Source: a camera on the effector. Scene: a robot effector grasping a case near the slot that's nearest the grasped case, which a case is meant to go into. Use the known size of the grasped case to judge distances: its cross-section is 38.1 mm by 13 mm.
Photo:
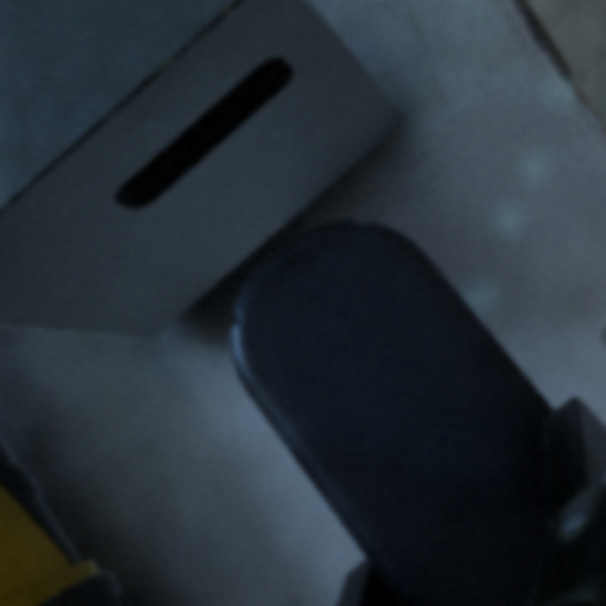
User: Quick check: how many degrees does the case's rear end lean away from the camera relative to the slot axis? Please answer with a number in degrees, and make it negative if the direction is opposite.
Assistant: 1
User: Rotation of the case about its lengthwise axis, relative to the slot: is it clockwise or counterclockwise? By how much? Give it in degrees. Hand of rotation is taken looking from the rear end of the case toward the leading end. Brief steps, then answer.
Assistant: Across its leading end, its midline runs from [240, 285] to [324, 220]
Matched to the slot, that would run from [242, 286] to [322, 218]
So it's rolled about 9° clockwise
Final answer: 9° clockwise
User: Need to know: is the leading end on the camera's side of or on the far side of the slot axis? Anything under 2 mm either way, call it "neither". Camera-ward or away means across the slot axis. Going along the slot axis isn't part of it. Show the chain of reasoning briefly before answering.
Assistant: Leading end at [282, 252], slot at [205, 135]
Gap along the axis ≈ 25.0 mm
Pushed straight in, it lands at [201, 149]
Its miss has a component of 8.8 px away from the camera
Scale that way ≈ 2.33 px/mm
Offset = 8.8 / 2.33 = 3.8 mm
Final answer: Far side
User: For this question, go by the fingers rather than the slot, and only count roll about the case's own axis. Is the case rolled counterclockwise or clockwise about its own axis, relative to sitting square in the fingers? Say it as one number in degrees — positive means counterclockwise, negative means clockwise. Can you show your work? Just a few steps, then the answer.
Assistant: Across its leading end, its midline runs from [240, 285] to [324, 220]
Square in the fingers, that would run from [246, 287] to [319, 218]
So it's rolled about 18° clockwise
Final answer: -18
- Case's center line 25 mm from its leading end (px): [369, 365]
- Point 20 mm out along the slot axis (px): [271, 218]
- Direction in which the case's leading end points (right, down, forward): [-0.61, -0.74, 0.26]
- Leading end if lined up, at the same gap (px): [287, 240]
